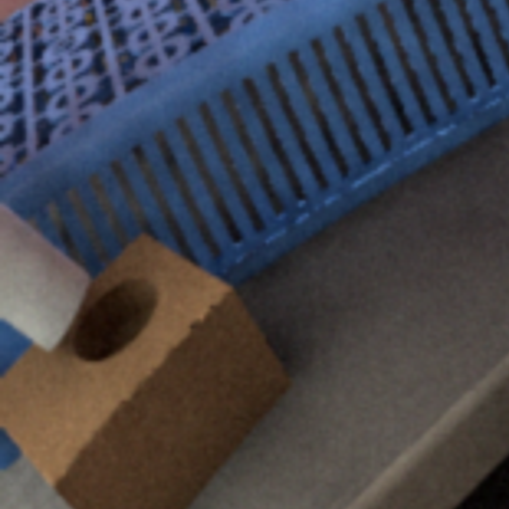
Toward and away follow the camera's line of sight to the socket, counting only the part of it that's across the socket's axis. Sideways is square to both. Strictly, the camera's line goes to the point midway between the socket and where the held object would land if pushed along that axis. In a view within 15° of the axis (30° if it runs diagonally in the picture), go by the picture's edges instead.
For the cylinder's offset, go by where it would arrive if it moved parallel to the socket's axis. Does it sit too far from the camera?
Yes.
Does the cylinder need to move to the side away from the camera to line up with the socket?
No
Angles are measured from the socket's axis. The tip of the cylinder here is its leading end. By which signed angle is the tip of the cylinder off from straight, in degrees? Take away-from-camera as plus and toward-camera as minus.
-15°
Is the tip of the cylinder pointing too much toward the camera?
Yes
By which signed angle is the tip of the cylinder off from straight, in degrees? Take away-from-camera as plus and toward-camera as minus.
-15°
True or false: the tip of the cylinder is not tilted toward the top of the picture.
False
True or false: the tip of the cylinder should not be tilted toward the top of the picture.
True
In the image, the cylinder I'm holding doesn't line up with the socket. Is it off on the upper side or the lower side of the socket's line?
lower
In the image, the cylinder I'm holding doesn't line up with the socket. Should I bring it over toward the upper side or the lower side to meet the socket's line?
upper
